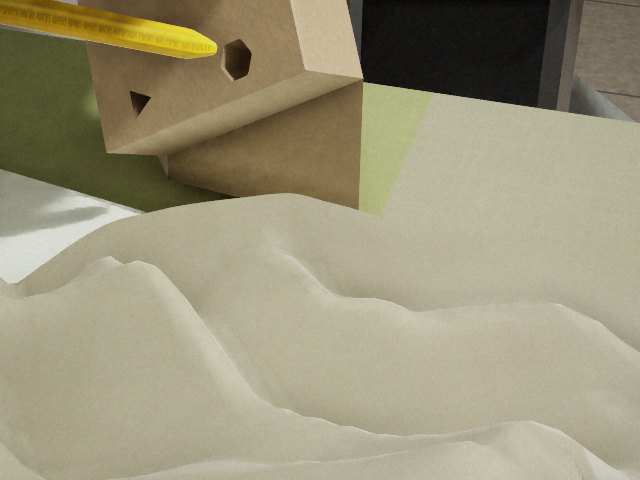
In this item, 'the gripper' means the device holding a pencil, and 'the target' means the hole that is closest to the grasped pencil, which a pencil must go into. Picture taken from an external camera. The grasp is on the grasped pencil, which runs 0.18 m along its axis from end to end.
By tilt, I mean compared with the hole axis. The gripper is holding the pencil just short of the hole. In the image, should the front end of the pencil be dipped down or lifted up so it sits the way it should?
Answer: up
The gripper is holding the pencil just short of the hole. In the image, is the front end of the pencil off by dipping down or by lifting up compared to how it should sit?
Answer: down
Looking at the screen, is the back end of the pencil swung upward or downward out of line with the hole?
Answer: upward
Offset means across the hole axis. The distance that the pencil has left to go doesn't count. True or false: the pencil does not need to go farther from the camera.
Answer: True
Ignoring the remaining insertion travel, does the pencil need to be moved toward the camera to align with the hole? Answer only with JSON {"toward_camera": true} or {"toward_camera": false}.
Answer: {"toward_camera": true}
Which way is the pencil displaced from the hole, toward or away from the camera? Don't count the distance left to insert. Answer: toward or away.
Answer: away
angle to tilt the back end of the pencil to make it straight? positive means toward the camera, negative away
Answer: +14°
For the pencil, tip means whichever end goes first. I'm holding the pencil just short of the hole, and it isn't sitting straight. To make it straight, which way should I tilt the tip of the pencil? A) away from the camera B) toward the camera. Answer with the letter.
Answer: A
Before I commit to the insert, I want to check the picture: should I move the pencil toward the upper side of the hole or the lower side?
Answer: Move it toward the lower side in the picture.
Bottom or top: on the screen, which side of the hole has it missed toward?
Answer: top
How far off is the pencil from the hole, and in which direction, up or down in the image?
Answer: 2.0 mm up
